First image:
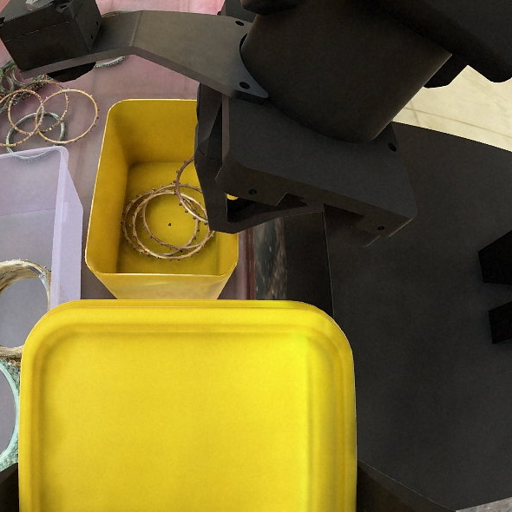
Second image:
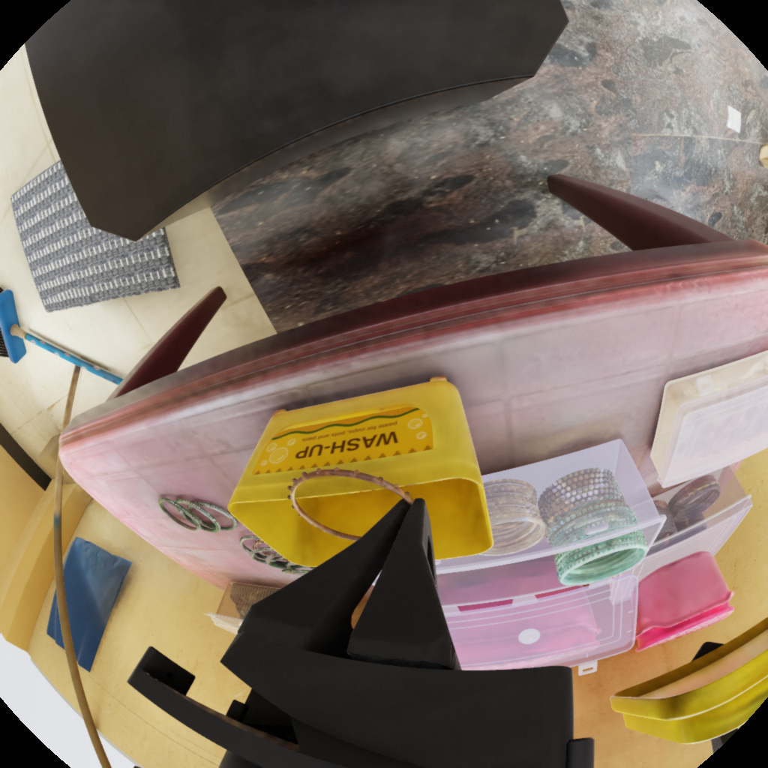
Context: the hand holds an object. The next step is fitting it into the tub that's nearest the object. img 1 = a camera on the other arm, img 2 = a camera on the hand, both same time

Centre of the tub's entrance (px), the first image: (166,176)
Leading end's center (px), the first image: (224,187)
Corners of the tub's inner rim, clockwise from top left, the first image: (111,101), (233,103), (236,277), (85,273)
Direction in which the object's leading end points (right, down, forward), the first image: [-0.07, 0.29, 0.95]
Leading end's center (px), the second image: (354,508)
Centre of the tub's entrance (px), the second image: (363,535)
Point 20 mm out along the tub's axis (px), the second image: (359,571)
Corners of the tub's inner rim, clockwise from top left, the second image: (221,502), (479,471), (492,550), (297,566)
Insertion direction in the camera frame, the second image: [0.05, -0.62, 0.78]
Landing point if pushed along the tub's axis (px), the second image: (355,500)
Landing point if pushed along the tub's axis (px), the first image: (223,191)
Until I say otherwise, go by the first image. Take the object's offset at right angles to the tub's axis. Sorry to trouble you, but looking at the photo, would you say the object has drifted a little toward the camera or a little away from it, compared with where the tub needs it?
toward
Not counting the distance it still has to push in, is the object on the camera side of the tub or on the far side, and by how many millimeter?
On the camera side, 8.5 mm.
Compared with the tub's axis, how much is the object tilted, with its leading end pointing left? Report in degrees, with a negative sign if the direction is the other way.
2
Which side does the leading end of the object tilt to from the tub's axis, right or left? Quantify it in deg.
Left, 2°
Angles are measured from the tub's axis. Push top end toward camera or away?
toward
